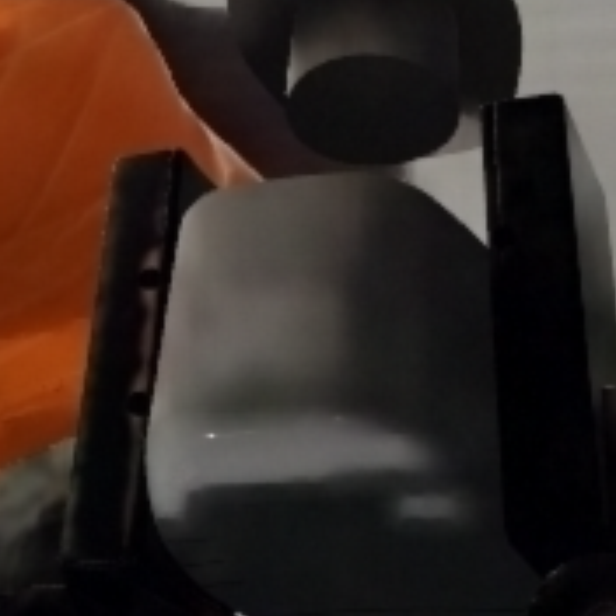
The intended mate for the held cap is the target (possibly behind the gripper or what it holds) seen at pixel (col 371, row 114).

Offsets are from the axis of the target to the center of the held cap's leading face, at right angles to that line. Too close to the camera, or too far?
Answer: Too far.

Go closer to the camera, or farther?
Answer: Closer.

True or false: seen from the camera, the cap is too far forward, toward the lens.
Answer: False
